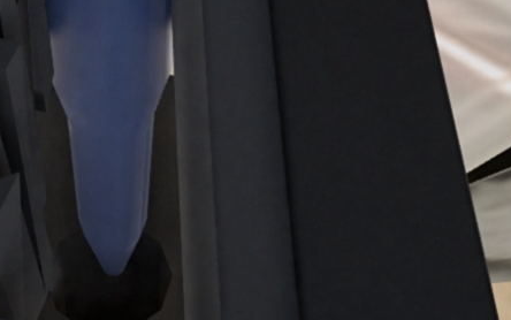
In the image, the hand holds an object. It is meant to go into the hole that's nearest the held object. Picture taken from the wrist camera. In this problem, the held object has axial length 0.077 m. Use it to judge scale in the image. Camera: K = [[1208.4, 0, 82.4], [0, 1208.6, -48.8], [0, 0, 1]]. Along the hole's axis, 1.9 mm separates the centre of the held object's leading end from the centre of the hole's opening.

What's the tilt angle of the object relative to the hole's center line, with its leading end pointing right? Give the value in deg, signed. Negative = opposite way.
-0.9

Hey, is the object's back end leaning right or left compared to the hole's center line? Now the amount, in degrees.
0.9° right

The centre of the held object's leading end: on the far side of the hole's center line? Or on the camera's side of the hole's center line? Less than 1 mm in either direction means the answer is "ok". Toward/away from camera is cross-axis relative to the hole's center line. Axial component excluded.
ok

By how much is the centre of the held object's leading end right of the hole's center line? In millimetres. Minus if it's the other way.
0

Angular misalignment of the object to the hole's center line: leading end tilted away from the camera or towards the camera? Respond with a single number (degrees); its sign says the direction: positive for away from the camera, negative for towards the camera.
-4.9

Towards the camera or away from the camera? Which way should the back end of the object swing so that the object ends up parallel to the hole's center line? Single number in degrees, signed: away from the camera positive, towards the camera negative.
-4.9
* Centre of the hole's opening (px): (108, 275)
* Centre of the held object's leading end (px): (113, 266)
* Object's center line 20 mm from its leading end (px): (110, 123)
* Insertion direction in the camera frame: [0.04, 0.69, 0.72]
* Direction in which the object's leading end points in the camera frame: [0.03, 0.75, 0.66]
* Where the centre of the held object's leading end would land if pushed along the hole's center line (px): (114, 277)
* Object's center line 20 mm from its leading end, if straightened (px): (108, 140)
